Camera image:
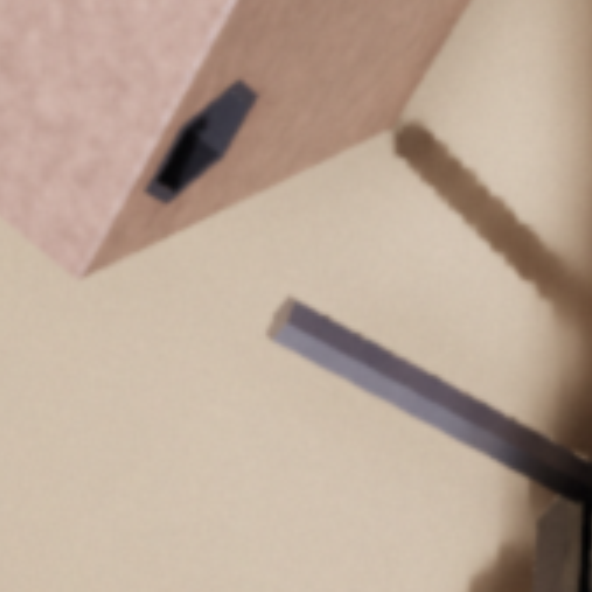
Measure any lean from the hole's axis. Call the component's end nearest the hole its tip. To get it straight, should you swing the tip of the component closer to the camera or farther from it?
farther
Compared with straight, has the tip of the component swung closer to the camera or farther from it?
closer
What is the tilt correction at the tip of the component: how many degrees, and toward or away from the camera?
30° away from the camera
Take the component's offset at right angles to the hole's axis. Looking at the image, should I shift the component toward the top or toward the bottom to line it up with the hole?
Shift it toward the top of the image.
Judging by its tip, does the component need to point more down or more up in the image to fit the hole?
up
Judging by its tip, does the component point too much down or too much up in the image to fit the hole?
down
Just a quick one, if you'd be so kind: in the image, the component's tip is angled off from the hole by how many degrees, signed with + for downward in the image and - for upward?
+9°
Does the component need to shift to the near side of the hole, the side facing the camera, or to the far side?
near
